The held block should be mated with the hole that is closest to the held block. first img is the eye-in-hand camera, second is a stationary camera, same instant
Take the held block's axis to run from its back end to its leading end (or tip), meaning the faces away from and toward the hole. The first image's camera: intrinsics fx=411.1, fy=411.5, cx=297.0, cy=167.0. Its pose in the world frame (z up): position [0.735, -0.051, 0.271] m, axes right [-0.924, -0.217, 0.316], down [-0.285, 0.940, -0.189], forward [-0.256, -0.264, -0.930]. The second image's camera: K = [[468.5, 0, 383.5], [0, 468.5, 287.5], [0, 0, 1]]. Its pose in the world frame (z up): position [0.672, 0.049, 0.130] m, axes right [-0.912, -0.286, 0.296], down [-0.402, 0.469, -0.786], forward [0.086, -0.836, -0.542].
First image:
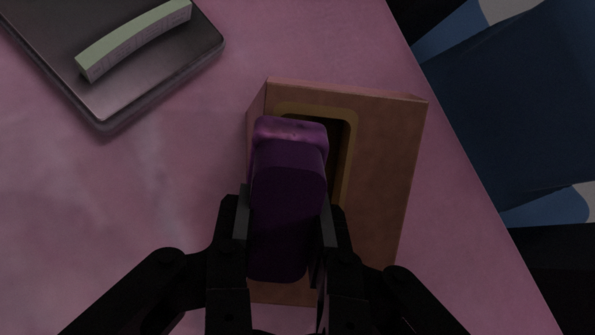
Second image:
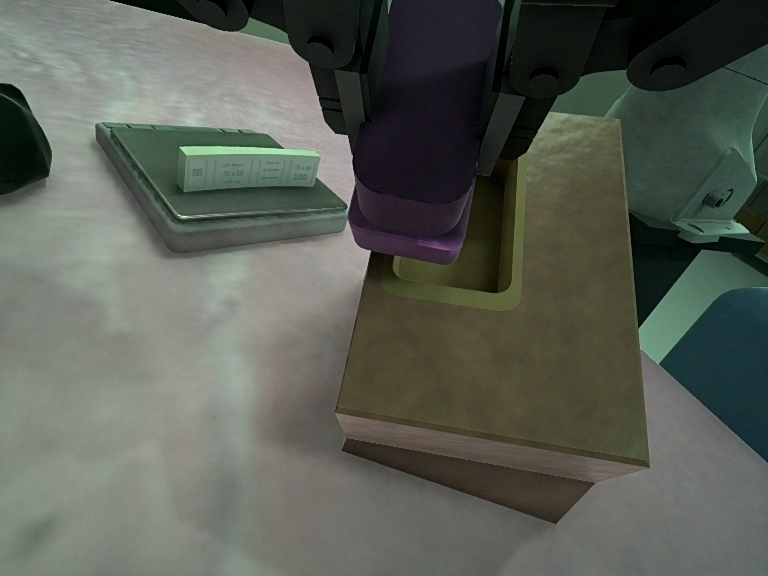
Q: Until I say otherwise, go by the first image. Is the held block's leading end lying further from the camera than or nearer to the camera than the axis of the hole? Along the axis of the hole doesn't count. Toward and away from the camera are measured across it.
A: nearer
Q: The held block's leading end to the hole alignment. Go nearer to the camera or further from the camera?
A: further
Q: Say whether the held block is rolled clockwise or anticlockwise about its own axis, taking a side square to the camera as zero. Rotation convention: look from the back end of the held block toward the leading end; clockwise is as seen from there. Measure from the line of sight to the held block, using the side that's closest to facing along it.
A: clockwise
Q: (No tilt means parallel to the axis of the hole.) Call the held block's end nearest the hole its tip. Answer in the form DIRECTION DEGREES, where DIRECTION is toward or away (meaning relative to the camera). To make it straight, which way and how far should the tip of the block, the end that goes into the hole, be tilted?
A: away 14.4
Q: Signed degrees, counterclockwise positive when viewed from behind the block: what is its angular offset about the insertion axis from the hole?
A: -2.4
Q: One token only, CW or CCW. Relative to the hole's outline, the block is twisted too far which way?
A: CW
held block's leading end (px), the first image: [281, 176]
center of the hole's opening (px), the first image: [307, 180]
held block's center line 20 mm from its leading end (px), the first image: [282, 201]
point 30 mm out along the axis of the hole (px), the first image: [311, 202]
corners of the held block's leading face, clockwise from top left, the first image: [256, 112], [327, 122], [302, 229], [241, 223]
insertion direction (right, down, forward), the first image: [-0.03, -0.29, 0.96]
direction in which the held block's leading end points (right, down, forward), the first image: [-0.05, -0.52, 0.85]
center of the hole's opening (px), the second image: [460, 199]
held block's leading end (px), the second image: [422, 166]
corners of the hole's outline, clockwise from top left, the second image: [420, 122], [519, 133], [510, 295], [390, 278]
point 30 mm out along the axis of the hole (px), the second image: [474, 129]
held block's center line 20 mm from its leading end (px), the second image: [427, 131]
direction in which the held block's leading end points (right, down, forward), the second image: [0.02, 0.24, 0.97]
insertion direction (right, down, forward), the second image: [0.02, 0.47, 0.88]
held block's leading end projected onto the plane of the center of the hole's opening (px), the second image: [421, 185]
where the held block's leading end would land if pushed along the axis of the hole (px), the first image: [281, 170]
